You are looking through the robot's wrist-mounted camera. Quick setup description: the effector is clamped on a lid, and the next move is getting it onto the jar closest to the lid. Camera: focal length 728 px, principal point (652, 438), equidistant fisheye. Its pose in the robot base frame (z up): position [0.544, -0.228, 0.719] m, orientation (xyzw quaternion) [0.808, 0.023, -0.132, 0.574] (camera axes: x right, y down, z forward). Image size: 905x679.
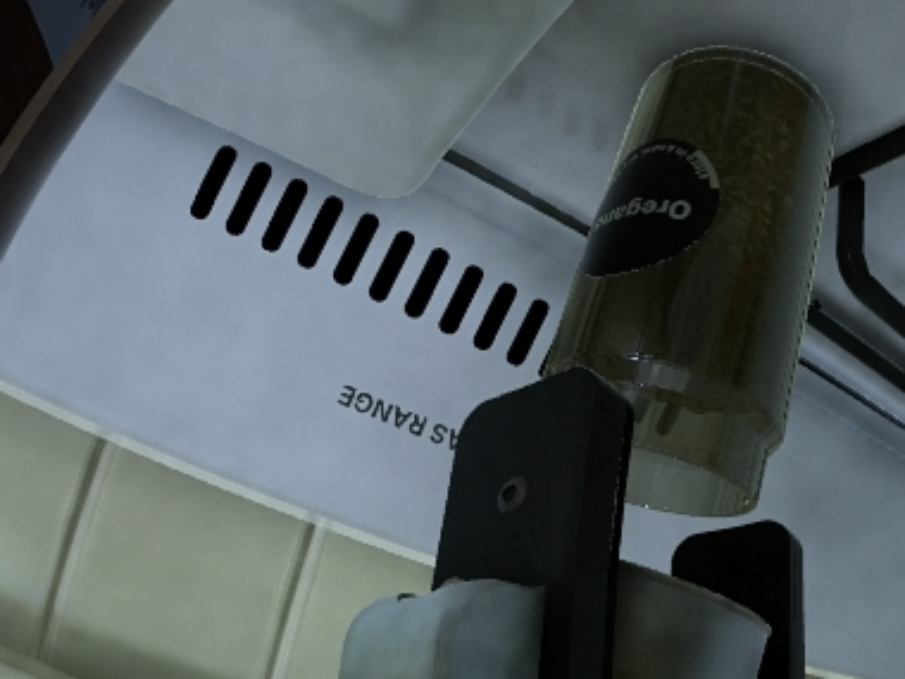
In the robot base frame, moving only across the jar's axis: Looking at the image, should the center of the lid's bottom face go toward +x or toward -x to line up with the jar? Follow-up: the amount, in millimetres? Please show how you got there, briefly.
Move to the right ≈ 0.4 mm, along [0.98, -0.20, 0.00]
Move away from the viewer ≈ 20.5 mm, along [-0.20, -0.98, 0.00]
x: 0.4 × 0.98 + 20.5 × -0.2 = -3.7 mm
Answer: 3.7 mm -x
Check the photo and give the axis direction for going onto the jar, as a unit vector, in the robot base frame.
[0.00, 0.00, -1.00]
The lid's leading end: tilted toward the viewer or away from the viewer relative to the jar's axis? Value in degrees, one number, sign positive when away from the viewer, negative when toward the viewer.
3
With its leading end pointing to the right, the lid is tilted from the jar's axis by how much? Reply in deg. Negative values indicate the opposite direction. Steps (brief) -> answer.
Leading end at (613, 587)
10 mm back along its center line: (592, 655)
If it were straight, that would be at (595, 656)
The difference has a component of 3.4 px to the left
At about 7.28 px/mm, that's 3.4 / 7.28 = 0.5 mm
Its rear end leans asin(0.5 / 10) = 3° that way, so its leading end points to the right
Answer: 3
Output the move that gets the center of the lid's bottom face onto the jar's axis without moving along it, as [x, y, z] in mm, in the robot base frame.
[-3.6, -20.2, 0.0]
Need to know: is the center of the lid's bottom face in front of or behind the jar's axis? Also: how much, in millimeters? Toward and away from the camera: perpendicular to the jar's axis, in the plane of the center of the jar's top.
20.5 mm in front
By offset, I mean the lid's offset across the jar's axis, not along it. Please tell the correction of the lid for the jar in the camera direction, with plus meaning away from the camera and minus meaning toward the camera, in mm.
+20.5 mm
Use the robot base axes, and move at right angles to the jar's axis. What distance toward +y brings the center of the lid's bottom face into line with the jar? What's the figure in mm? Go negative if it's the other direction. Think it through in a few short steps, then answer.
Move to the right ≈ 0.4 mm, along [0.98, -0.20, 0.00]
Move away from the viewer ≈ 20.5 mm, along [-0.20, -0.98, 0.00]
y: 0.4 × -0.2 + 20.5 × -0.98 = -20.2 mm
Answer: -20.2
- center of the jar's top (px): (643, 482)
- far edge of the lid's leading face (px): (608, 606)
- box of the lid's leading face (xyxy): [459, 525, 772, 634]
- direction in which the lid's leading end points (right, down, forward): [0.28, -0.89, 0.35]
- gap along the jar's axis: 21.1 mm
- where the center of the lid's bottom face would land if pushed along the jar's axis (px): (649, 447)
